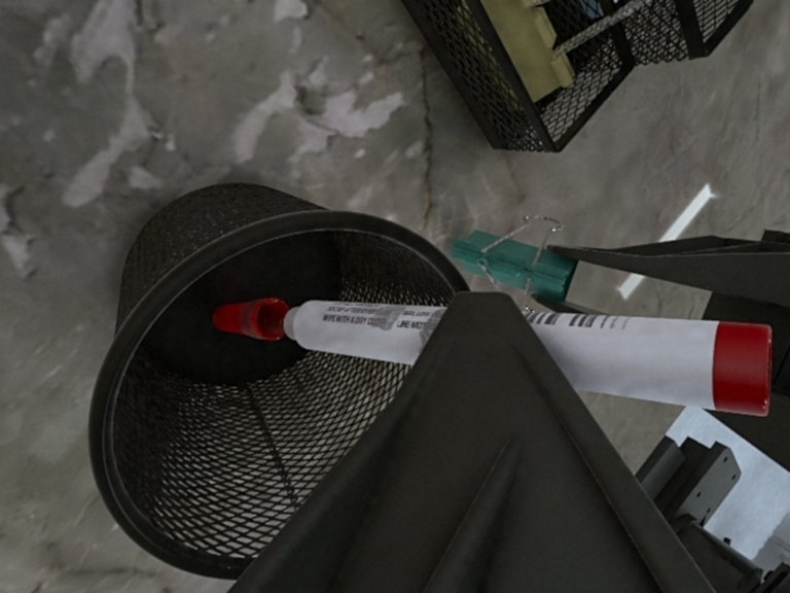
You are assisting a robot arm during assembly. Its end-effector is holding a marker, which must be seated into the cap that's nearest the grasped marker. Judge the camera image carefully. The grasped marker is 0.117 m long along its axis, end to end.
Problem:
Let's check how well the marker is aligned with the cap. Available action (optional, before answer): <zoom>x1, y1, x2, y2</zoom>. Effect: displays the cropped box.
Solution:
<zoom>180, 270, 340, 430</zoom>
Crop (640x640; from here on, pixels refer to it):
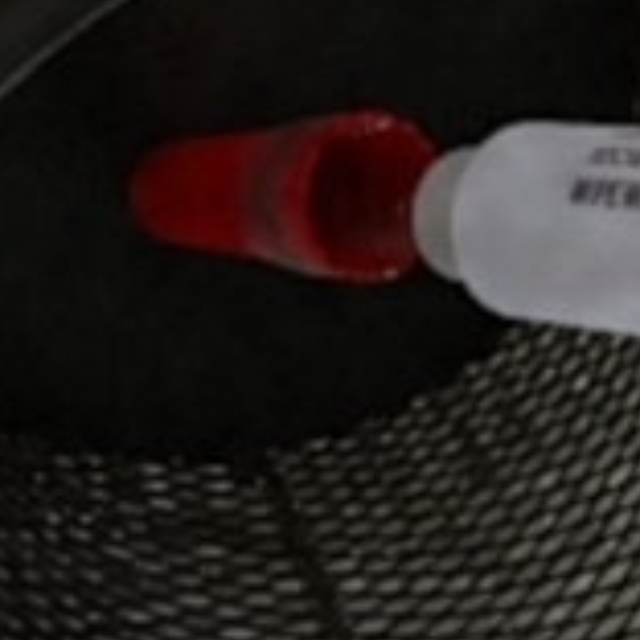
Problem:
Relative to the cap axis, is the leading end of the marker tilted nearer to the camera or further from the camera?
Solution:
nearer
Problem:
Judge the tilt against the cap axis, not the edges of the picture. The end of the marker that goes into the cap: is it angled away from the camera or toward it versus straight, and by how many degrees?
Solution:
Toward the camera, 2°
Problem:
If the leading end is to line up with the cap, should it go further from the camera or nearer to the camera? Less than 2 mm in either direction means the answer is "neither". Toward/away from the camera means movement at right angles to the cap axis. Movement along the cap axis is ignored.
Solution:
further
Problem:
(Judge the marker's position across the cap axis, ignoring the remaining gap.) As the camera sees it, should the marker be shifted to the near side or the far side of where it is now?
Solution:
the far side
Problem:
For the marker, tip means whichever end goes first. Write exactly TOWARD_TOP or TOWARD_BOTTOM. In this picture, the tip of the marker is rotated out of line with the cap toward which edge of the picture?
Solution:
TOWARD_TOP
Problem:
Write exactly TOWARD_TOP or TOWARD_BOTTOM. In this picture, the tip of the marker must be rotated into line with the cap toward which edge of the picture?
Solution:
TOWARD_BOTTOM
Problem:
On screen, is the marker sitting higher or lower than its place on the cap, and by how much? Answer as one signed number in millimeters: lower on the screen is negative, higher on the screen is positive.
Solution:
-1 mm
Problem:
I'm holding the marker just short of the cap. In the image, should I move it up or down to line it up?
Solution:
up
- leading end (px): [403, 207]
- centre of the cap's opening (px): [374, 197]
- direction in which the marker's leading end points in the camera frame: [-0.76, -0.02, 0.65]
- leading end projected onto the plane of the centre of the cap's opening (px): [315, 204]
